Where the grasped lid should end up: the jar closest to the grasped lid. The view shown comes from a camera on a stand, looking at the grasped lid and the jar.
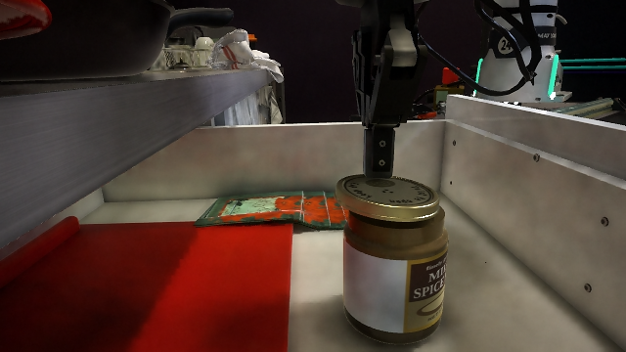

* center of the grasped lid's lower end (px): [385, 200]
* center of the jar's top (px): [395, 209]
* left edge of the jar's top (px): [348, 206]
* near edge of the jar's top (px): [395, 228]
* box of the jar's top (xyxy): [349, 193, 445, 228]
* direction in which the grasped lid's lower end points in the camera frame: [-0.07, 0.95, 0.29]
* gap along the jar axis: 0.60 cm
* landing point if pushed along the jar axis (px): [385, 208]
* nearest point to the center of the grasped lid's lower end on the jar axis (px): [396, 201]
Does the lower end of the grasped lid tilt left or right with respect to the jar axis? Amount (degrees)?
5° left
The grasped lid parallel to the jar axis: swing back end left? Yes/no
yes
